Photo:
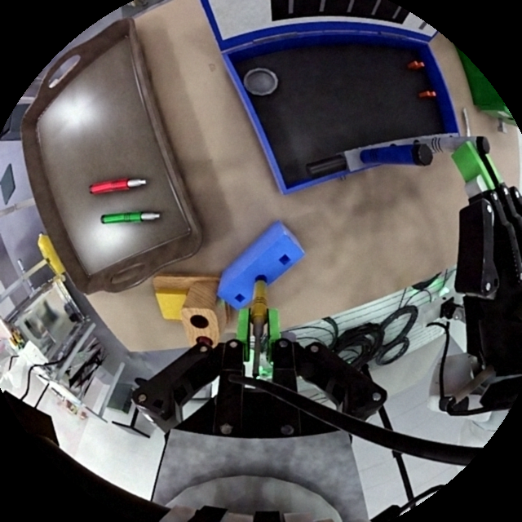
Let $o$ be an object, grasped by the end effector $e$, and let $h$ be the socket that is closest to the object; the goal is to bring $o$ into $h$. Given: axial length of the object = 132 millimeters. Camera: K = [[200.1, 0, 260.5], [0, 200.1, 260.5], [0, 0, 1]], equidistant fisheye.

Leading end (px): [261, 282]
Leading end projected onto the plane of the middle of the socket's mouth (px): [260, 280]
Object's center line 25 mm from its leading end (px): [260, 292]
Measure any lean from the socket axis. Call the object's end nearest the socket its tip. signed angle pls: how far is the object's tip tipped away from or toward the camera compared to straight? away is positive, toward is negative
+10°
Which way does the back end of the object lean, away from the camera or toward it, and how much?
Toward the camera, 10 degrees.
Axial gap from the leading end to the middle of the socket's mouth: 6 mm
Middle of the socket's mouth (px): [261, 280]
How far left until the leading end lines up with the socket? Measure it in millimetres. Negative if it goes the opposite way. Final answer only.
0
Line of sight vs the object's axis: 23 degrees
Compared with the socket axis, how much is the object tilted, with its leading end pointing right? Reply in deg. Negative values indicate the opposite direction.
3
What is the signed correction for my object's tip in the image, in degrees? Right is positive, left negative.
-3°
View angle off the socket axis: 32 degrees
